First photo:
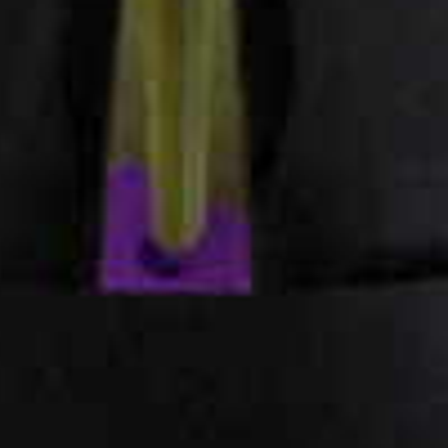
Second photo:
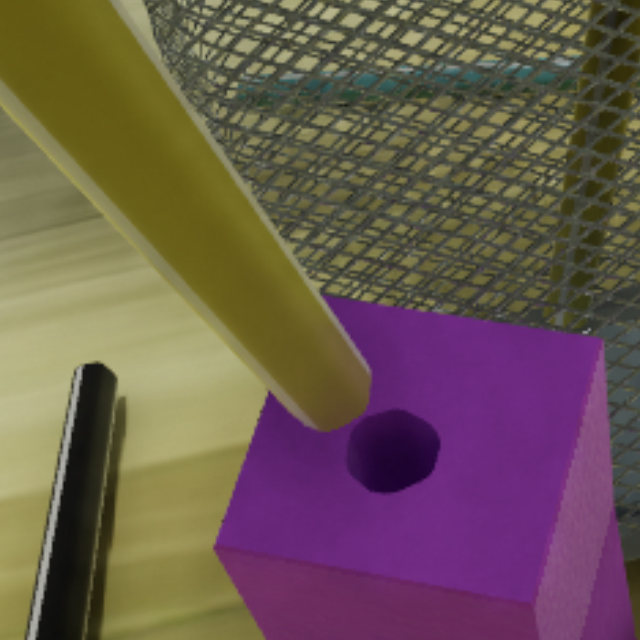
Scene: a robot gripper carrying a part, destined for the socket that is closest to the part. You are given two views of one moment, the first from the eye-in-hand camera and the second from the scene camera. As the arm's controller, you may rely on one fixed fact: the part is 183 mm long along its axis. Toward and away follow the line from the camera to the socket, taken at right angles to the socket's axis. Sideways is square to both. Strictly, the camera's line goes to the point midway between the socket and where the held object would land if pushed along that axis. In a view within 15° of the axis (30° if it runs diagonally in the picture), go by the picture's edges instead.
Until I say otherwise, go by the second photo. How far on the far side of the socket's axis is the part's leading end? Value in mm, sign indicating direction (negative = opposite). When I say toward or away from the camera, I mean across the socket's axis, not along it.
-0.6

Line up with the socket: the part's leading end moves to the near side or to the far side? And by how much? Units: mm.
0.6 mm to the far side

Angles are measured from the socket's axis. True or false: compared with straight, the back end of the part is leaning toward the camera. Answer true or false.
true

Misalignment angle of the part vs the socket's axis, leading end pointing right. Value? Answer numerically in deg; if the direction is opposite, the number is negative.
6
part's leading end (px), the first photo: (177, 231)
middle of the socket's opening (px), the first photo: (165, 254)
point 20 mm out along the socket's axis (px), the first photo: (149, 226)
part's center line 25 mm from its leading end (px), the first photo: (177, 151)
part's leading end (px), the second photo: (328, 387)
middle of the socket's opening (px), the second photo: (392, 450)
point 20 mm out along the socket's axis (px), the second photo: (353, 327)
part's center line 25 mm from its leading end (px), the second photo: (246, 285)
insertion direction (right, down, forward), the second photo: [0.10, 0.43, 0.90]
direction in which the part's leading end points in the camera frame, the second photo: [0.12, 0.17, 0.98]
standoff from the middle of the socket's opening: 13.9 mm
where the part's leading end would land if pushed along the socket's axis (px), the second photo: (357, 467)
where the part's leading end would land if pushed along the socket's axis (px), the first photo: (187, 251)
